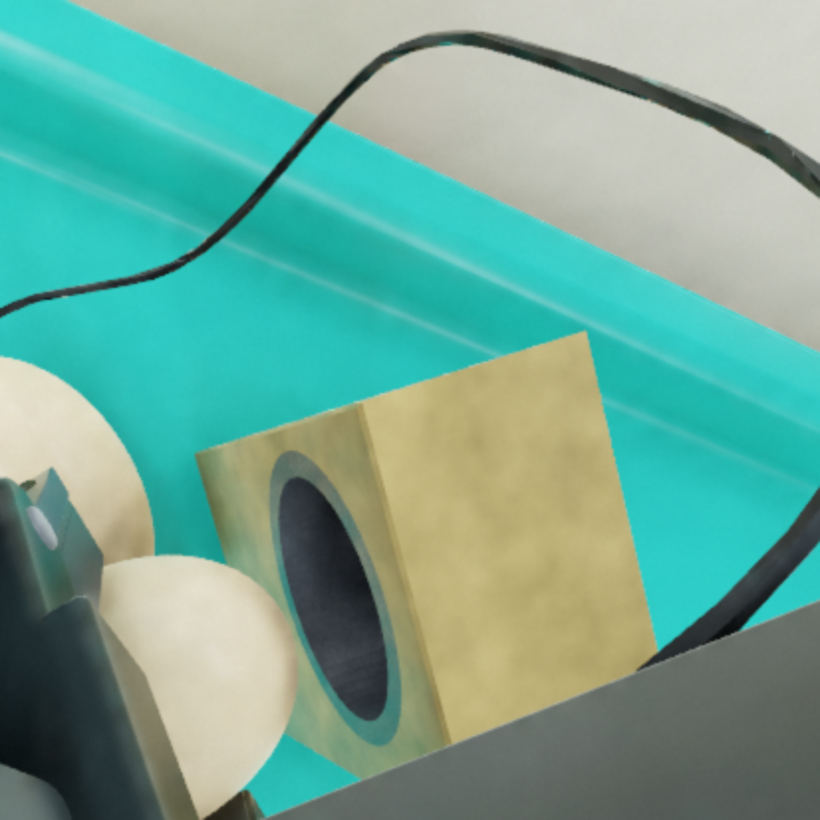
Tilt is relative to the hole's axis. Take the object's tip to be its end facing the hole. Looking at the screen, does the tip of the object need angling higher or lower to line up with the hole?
Lower
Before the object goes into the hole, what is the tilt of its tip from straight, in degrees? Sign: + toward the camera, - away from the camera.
+3°
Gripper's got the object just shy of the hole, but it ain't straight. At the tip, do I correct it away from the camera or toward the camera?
Away
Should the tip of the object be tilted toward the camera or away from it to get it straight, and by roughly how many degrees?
Away from the camera, 3°
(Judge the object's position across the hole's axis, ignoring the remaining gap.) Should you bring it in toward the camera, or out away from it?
Out away from it
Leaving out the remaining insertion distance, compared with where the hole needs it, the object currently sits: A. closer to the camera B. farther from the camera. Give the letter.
A
